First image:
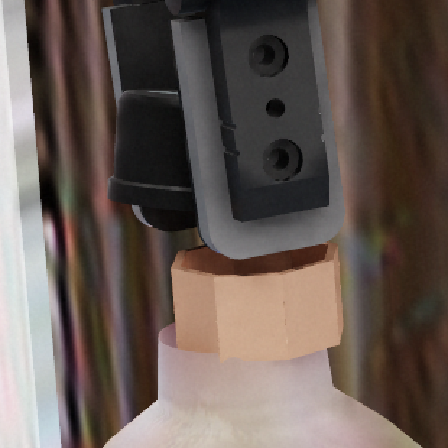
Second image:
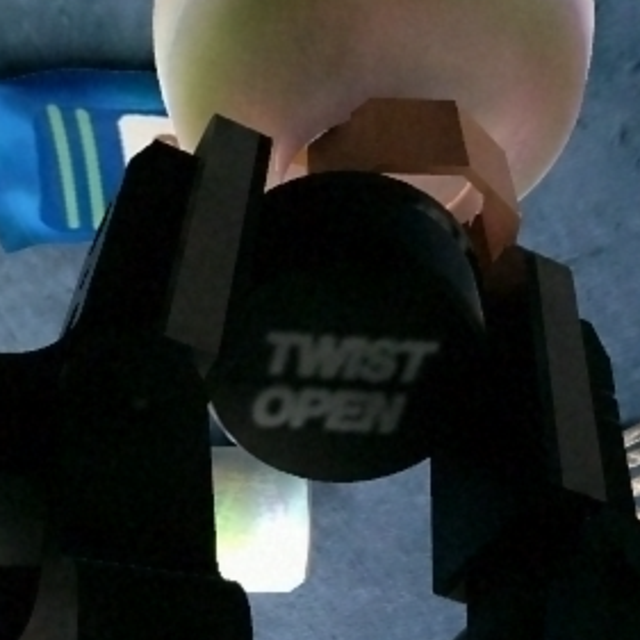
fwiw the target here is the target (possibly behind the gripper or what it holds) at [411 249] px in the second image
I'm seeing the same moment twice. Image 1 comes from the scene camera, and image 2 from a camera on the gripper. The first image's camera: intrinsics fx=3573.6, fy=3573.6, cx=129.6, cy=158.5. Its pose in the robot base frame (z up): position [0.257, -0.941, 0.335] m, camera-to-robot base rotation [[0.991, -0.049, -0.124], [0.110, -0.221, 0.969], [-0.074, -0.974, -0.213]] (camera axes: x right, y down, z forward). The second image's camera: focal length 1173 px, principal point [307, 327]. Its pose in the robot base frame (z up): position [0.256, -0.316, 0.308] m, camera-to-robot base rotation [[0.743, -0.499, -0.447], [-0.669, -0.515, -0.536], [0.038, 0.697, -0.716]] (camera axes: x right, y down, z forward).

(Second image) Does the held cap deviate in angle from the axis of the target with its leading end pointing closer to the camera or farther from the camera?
farther
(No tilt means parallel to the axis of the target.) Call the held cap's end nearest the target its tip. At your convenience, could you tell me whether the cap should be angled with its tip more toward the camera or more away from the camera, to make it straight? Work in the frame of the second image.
Toward
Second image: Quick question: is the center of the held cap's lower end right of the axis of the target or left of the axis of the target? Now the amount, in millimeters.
9.0 mm left
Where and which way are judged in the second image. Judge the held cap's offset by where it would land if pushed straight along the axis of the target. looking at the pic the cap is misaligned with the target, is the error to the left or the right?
to the left
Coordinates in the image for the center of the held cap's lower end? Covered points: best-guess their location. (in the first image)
[210, 203]
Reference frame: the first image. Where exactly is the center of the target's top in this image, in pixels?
[254, 255]
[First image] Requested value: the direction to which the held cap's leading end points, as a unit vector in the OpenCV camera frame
[-0.05, 1.00, 0.08]
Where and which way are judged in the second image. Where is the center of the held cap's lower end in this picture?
[342, 296]
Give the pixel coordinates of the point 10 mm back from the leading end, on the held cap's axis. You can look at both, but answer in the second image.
[345, 343]
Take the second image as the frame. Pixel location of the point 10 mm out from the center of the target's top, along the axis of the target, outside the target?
[420, 305]
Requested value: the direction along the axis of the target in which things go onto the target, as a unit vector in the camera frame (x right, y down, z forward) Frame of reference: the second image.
[-0.04, -0.70, 0.72]
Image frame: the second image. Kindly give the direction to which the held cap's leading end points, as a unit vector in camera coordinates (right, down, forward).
[-0.02, -0.55, 0.83]
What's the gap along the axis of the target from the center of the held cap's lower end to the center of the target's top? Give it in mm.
7.5 mm
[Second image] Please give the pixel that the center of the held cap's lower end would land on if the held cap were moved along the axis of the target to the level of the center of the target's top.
[338, 254]
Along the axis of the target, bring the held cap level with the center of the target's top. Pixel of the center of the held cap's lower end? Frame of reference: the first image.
[213, 248]
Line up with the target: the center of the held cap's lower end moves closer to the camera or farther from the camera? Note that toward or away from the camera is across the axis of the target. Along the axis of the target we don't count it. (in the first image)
closer
